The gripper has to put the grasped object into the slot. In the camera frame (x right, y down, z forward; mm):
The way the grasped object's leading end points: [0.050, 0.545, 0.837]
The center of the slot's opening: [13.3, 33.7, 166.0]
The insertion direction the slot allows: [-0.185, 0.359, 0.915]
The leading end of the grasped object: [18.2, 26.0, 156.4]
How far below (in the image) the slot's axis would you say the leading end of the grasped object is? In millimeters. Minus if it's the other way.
-4
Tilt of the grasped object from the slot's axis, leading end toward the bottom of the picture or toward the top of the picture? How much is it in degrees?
12° down
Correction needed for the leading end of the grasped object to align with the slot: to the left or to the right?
left
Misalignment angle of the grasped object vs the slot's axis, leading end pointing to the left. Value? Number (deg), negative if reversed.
-13
